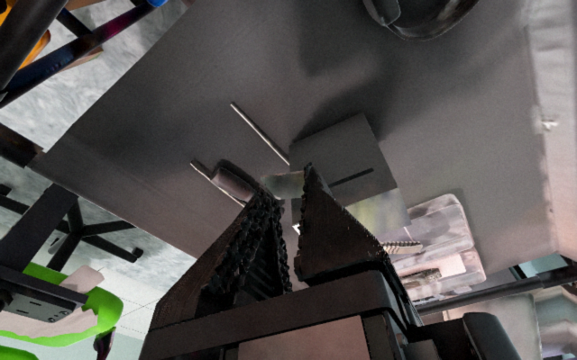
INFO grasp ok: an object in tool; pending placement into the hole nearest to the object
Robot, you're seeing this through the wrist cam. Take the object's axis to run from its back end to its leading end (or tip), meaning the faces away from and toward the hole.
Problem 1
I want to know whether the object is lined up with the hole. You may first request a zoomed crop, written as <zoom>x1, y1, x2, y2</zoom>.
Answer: <zoom>210, 140, 420, 350</zoom>
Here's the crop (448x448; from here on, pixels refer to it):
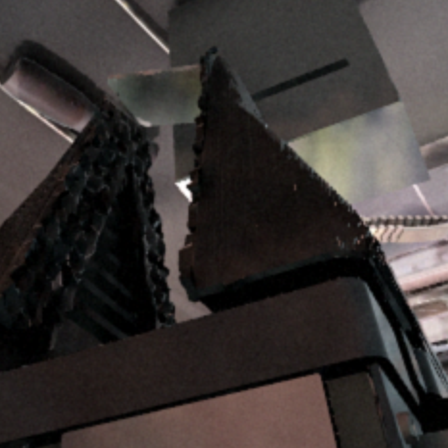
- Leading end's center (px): (190, 121)
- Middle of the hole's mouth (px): (295, 82)
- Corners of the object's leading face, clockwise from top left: (144, 123), (243, 114), (241, 120), (142, 127)
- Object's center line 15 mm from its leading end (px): (162, 84)
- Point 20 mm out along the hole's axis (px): (269, 33)
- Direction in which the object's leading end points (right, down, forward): [0.47, 0.64, 0.61]
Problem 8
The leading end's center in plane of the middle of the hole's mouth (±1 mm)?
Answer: No
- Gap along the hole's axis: 19.1 mm
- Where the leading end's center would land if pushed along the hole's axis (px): (220, 163)
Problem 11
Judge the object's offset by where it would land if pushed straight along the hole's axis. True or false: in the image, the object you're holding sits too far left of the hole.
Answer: True
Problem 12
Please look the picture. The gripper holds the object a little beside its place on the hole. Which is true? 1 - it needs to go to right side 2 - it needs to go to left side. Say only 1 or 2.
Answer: 1
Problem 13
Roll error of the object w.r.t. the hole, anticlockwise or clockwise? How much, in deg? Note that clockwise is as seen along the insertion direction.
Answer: Clockwise, 20 deg
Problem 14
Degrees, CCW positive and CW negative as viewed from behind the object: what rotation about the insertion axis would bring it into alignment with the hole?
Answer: 20°
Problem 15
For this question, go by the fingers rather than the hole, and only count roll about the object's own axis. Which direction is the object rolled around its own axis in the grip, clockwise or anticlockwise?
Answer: Clockwise
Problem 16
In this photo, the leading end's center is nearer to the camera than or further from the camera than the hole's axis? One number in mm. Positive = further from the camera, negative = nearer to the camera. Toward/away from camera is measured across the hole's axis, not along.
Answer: -12.5
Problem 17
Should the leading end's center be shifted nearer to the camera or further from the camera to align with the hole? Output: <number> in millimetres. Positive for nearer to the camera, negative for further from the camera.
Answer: -12.5
